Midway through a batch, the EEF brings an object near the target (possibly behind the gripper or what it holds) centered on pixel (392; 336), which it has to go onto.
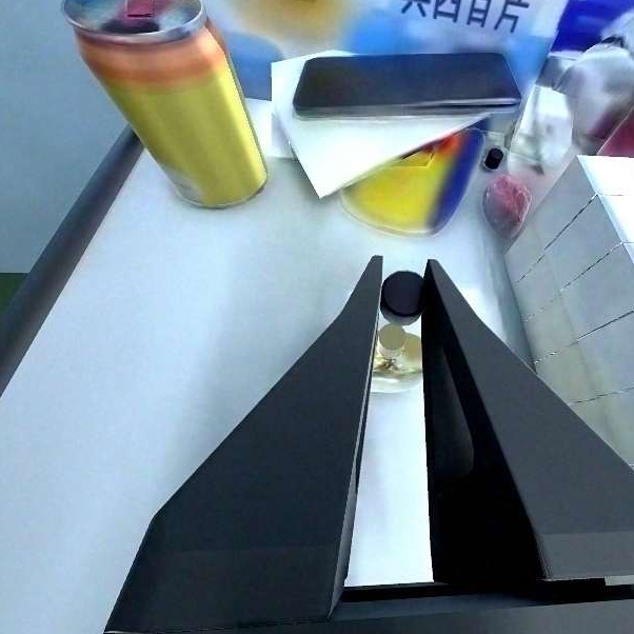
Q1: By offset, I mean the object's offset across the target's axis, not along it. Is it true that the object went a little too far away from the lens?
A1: Yes
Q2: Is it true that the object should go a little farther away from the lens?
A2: No
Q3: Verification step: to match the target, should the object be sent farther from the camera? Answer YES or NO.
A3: NO
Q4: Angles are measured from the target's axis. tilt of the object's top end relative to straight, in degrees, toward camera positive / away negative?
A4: +8°
